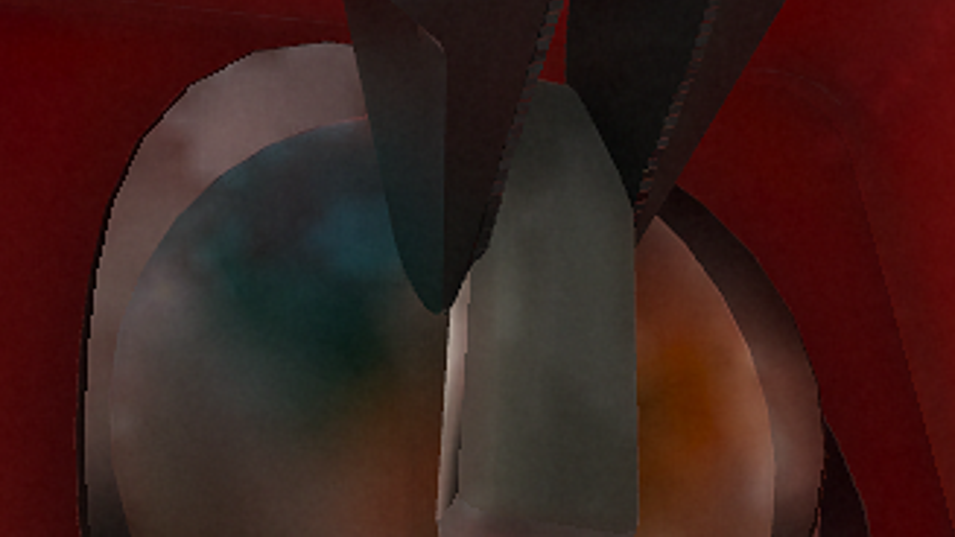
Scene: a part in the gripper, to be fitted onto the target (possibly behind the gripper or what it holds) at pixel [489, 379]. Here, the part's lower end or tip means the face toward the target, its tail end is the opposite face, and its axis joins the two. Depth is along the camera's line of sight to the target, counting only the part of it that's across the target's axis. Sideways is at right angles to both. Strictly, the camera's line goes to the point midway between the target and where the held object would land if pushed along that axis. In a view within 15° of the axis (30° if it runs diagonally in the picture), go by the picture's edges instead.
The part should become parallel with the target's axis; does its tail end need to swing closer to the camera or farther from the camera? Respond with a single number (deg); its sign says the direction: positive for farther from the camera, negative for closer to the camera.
1

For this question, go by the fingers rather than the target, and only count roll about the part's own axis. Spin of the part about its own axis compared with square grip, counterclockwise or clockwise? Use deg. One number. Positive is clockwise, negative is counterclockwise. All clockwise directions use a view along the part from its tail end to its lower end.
27
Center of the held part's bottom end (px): (523, 332)
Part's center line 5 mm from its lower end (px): (544, 302)
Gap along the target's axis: 8.8 mm
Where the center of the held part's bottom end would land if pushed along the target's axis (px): (489, 382)
